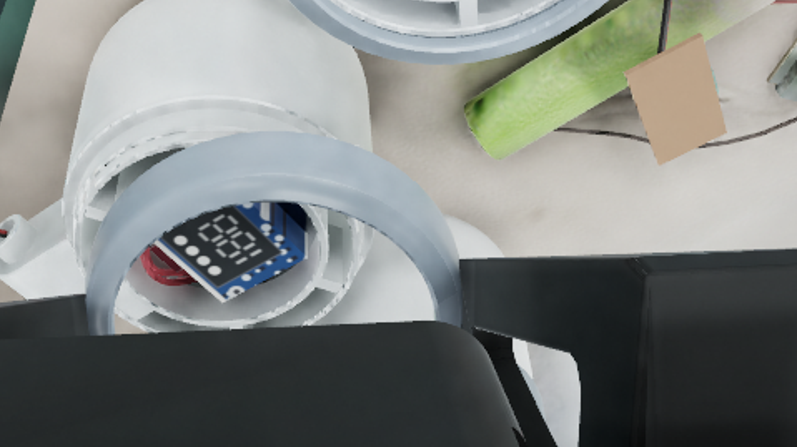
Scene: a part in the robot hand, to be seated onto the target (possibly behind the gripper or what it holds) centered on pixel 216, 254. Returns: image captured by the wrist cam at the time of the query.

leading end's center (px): (272, 293)
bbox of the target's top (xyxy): [72, 141, 359, 348]
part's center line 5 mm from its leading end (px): (272, 312)
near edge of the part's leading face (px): (282, 129)
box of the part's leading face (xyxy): [88, 129, 461, 426]
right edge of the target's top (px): (360, 259)
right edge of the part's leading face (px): (459, 300)
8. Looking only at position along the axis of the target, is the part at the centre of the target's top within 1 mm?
no
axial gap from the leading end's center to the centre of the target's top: 18 mm
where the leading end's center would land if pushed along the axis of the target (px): (273, 219)
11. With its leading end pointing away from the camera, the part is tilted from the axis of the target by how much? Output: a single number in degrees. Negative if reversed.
9
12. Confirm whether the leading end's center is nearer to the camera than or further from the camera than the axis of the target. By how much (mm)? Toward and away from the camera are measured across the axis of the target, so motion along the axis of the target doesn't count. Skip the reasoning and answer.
9 mm nearer
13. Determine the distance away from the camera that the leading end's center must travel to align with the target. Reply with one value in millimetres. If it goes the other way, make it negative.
9
